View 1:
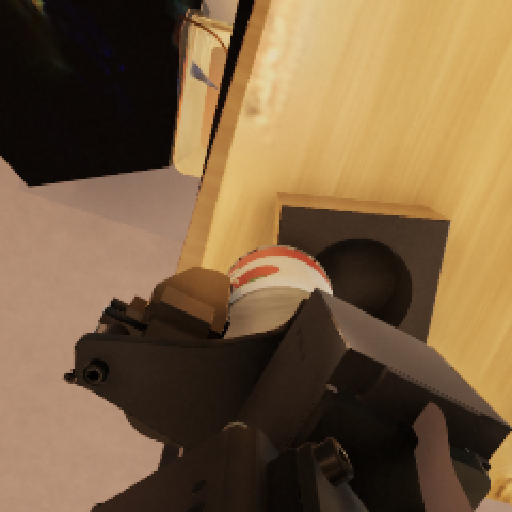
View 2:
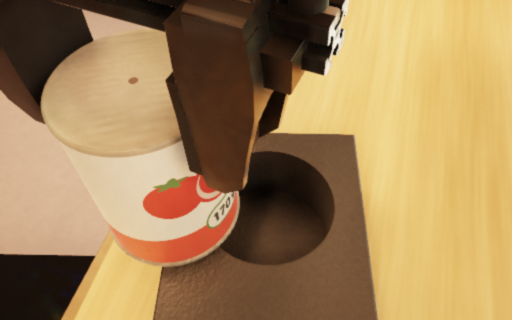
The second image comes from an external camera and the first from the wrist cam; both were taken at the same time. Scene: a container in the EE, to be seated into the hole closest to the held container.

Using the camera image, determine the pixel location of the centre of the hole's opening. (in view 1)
[355, 294]

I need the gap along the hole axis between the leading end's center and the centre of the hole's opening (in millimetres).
2 mm

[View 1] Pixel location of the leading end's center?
[276, 299]

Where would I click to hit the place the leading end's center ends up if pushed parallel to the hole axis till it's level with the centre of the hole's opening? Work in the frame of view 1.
[276, 298]

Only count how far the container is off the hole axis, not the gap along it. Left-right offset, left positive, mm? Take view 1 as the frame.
31 mm

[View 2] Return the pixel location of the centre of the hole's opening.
[267, 203]

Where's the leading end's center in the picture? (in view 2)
[175, 207]

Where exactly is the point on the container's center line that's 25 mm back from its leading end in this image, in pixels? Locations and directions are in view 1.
[277, 321]

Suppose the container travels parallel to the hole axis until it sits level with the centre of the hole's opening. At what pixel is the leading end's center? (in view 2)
[175, 210]

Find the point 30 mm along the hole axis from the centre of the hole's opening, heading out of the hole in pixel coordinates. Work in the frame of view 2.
[268, 150]

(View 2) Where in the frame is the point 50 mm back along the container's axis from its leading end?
[141, 105]

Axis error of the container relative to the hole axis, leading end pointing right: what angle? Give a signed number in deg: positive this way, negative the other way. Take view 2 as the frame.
1
